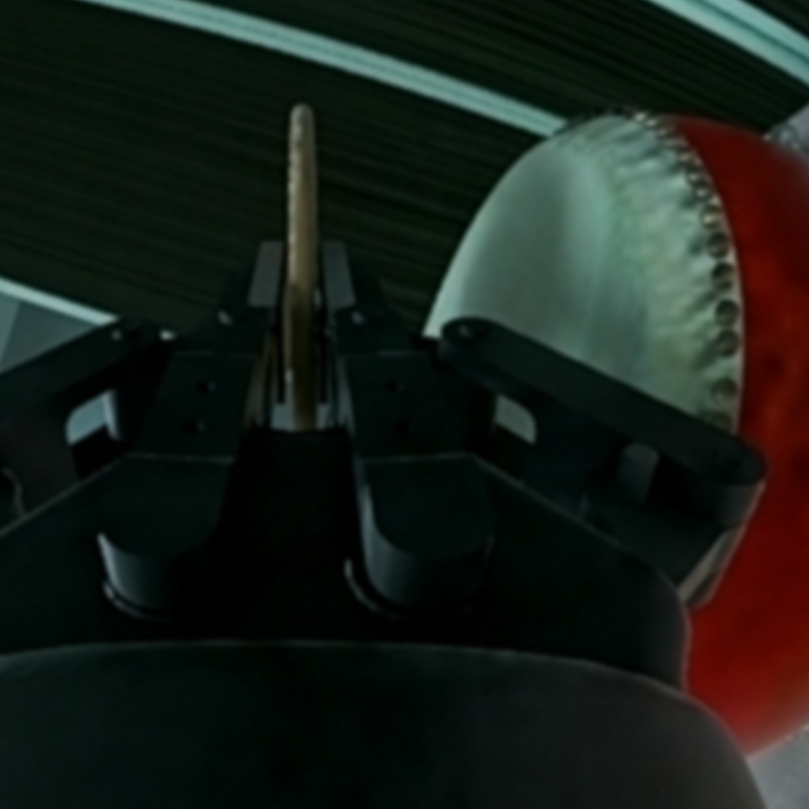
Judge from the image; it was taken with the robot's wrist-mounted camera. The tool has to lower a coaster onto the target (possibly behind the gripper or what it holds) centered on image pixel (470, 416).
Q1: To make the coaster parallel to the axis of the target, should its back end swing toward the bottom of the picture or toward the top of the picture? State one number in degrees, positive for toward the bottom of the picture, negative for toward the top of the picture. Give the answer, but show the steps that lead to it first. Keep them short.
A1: Leading end at [312, 366]
10 mm back along its center line: [279, 367]
If it were straight, that would be at [280, 358]
The difference has a component of 9.0 px toward the bottom of the picture
At about 3.26 px/mm, that's 9.0 / 3.26 = 2.8 mm
Its back end leans asin(2.8 / 10) = 16° that way, so its leading end points toward the top of the picture
Answer: -16

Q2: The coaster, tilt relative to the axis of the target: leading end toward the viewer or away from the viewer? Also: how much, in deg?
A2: toward, 5°
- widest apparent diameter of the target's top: 594 px
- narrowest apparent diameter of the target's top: 226 px
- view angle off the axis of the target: 70°
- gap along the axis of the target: 54.2 mm
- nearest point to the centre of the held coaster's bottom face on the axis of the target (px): [309, 374]
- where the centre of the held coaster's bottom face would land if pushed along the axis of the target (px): [475, 409]
